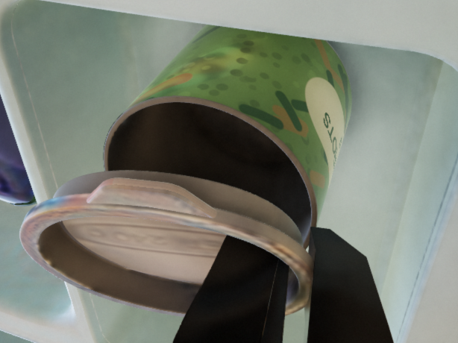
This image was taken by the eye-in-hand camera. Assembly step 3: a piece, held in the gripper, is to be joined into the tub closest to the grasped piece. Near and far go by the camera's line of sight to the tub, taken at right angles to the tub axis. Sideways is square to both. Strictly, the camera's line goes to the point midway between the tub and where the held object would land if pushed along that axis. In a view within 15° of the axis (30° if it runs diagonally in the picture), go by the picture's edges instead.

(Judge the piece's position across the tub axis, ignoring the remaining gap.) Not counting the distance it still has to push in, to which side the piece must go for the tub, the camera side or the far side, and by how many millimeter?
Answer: To the far side, 9 mm.

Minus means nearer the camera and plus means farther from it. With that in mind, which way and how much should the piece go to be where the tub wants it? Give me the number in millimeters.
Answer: +9 mm

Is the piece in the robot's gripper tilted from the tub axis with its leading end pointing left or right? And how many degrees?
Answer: 17 degrees left

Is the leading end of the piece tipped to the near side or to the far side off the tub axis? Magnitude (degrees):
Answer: 12 degrees to the near side

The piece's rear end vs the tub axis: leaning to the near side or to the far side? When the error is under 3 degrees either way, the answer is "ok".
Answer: Far side

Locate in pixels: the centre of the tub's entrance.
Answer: (203, 196)

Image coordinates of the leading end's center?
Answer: (177, 233)

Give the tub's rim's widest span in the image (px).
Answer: 218

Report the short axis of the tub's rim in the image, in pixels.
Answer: 148

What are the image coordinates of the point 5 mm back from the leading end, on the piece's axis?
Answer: (172, 254)

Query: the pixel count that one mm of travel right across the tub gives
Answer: 3.7

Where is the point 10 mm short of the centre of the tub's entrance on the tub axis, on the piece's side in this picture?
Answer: (189, 221)

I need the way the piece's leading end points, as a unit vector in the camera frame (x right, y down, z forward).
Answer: [0.15, -0.83, 0.54]

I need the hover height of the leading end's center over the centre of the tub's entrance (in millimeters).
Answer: 22

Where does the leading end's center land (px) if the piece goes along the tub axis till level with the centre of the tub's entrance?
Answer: (212, 174)

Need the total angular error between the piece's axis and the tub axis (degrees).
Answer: 21
